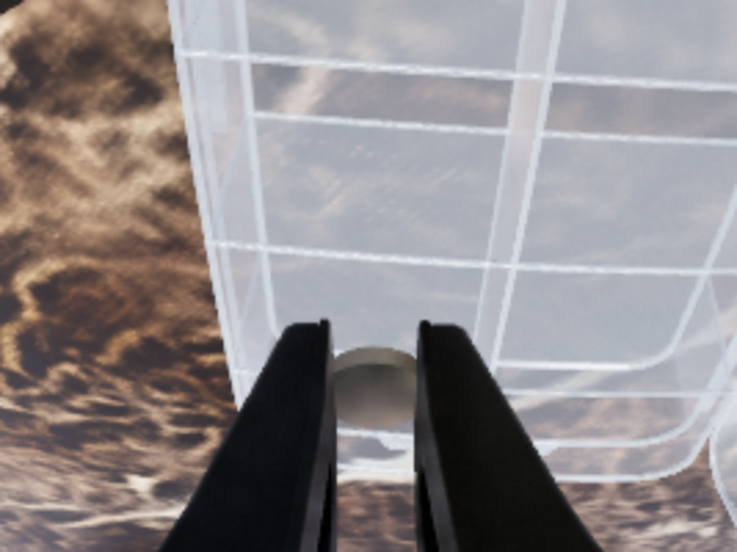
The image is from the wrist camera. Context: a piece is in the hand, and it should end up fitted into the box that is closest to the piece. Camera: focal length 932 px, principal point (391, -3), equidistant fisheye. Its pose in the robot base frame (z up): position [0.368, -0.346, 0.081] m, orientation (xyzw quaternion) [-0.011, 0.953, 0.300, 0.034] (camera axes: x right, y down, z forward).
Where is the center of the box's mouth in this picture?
(360, 171)
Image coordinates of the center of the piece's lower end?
(375, 372)
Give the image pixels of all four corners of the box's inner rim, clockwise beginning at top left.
(184, 55), (543, 80), (510, 264), (212, 240)
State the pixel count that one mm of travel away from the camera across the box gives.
7.7
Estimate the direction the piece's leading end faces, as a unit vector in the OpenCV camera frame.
[0.00, -0.46, 0.89]
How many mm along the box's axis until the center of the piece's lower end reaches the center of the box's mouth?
2 mm
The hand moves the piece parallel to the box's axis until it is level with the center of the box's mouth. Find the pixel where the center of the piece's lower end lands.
(377, 357)
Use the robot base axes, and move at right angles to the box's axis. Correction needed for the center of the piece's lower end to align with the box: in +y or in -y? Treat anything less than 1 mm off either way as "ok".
-y
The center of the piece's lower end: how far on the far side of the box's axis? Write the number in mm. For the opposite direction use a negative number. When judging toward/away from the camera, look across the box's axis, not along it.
31
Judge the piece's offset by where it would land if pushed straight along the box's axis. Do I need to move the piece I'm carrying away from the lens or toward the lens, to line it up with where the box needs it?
I need to move it toward the lens.
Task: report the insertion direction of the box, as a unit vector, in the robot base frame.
[0.00, 0.00, -1.00]
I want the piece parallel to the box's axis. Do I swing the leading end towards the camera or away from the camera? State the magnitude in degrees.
towards, 8 degrees
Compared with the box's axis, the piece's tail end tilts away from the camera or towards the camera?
towards
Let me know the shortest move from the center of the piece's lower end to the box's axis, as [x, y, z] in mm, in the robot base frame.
[1.1, -30.8, 0.0]
